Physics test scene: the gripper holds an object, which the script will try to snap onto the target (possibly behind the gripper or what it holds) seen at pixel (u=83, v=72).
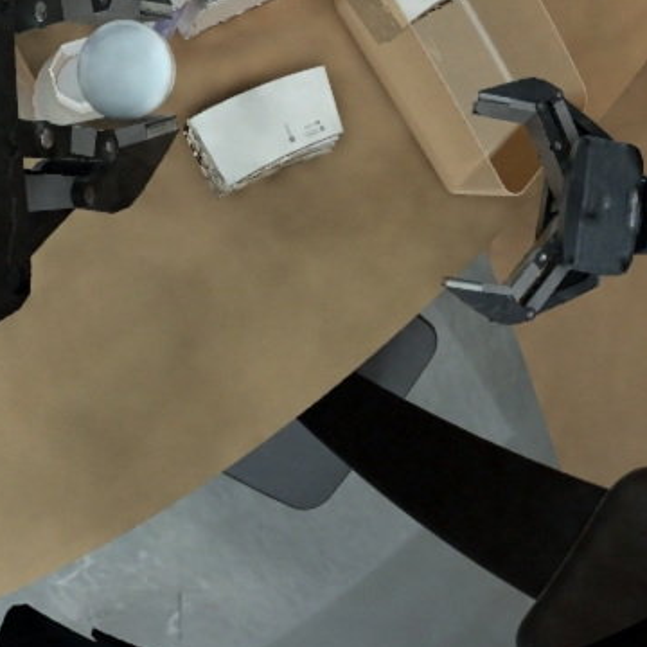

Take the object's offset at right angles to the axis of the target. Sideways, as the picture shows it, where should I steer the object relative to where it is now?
Further left
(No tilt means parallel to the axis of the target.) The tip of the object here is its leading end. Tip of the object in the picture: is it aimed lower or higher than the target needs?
higher
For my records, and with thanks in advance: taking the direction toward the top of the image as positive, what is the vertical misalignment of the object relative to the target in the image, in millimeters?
-1.1 mm
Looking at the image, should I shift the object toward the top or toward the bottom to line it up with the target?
Shift it toward the top of the image.
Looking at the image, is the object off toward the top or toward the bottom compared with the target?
It's off toward the bottom of the image.
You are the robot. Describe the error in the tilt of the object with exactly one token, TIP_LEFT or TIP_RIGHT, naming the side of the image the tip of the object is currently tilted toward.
TIP_RIGHT
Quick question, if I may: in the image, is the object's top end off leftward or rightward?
It is off 9° leftward.
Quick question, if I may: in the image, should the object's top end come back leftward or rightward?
It should come back 9° rightward.
